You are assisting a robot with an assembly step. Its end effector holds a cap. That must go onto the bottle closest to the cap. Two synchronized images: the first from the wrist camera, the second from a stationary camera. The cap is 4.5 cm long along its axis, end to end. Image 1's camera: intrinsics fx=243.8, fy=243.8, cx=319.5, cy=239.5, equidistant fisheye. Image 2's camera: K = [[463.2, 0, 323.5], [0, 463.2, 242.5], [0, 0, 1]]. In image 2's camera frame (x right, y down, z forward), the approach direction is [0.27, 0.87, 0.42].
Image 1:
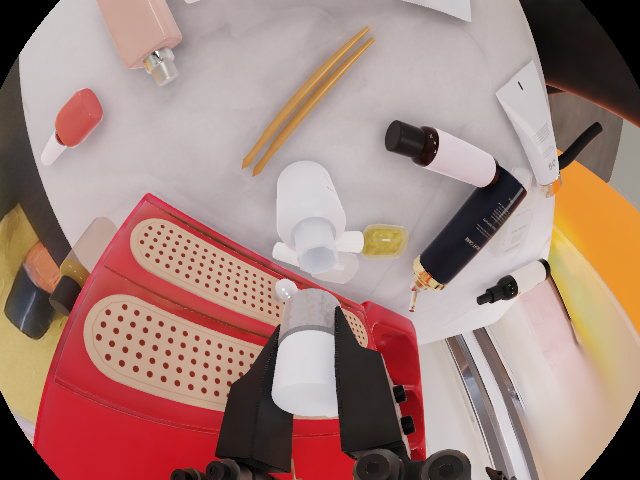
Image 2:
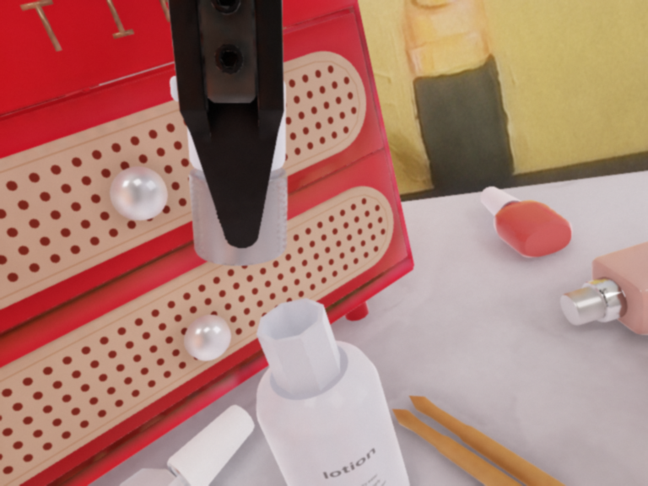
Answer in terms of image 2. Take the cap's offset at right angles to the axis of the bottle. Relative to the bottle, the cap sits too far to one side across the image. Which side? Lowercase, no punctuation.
left
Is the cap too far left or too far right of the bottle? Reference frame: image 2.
left
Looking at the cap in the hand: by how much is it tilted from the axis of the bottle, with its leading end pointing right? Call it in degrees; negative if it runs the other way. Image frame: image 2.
-18
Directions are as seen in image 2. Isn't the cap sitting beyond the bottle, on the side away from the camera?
Yes
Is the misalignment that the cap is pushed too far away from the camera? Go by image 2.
Yes
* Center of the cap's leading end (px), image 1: (312, 310)
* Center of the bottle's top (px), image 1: (318, 260)
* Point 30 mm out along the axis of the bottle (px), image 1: (328, 314)
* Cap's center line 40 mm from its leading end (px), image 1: (310, 389)
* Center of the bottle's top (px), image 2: (290, 319)
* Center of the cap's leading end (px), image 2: (241, 248)
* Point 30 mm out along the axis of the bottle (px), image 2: (255, 224)
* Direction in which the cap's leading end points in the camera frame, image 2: [-0.03, 0.93, 0.38]
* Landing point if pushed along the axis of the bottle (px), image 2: (266, 310)
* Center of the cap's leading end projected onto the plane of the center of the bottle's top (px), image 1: (307, 274)
